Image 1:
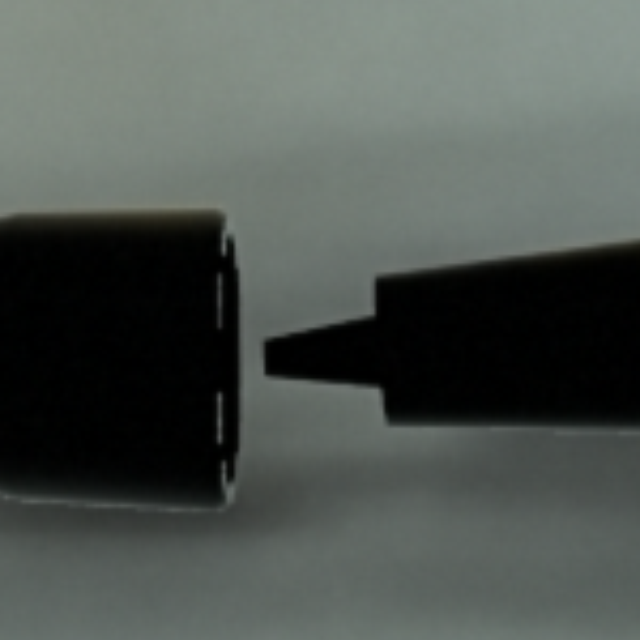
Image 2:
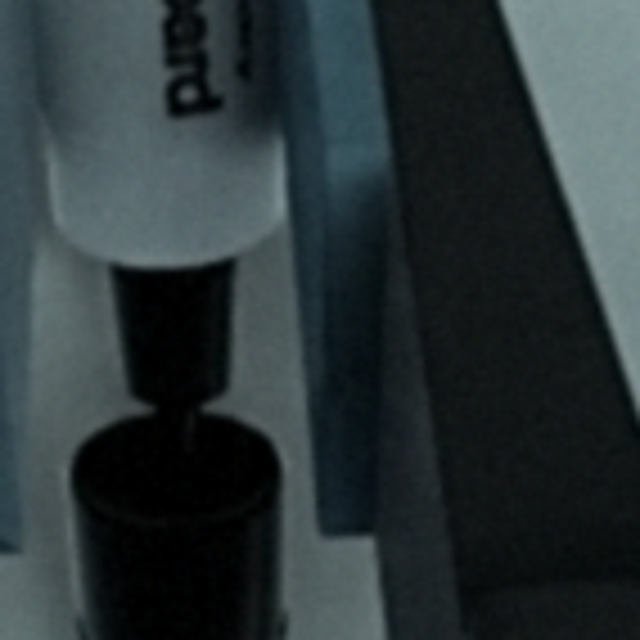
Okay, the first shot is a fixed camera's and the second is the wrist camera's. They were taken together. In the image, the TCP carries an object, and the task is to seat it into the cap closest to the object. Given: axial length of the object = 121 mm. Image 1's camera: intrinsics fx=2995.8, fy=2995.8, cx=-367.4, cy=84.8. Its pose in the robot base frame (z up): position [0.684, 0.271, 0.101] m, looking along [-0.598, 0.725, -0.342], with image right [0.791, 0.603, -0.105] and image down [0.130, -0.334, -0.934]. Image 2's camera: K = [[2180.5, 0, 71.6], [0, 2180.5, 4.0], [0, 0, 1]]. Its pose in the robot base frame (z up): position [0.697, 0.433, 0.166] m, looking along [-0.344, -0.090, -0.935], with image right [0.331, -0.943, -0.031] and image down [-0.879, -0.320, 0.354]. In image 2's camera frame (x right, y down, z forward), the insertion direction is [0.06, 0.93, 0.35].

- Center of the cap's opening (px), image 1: [230, 358]
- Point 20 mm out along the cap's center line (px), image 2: [164, 215]

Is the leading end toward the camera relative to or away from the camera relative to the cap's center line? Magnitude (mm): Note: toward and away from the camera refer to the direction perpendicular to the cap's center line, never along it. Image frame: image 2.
Toward, 0.3 mm

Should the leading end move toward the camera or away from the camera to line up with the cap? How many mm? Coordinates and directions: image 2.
Away, 0.3 mm
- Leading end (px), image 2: [181, 445]

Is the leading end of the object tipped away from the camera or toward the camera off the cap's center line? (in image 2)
Away

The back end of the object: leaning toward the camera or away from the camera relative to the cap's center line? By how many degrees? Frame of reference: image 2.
Toward, 5°
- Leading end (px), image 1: [265, 358]
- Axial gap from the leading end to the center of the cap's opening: 1.9 mm

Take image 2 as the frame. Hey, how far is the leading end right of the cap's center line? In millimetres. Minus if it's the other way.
0.5
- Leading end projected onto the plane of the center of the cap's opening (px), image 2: [182, 467]
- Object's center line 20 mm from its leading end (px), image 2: [168, 205]
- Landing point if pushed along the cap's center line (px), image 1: [229, 357]
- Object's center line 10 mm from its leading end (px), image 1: [461, 346]
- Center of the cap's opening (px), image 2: [175, 465]
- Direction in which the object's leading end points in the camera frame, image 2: [0.06, 0.90, 0.43]
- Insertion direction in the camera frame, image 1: [-0.96, 0.01, 0.27]
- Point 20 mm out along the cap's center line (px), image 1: [627, 365]
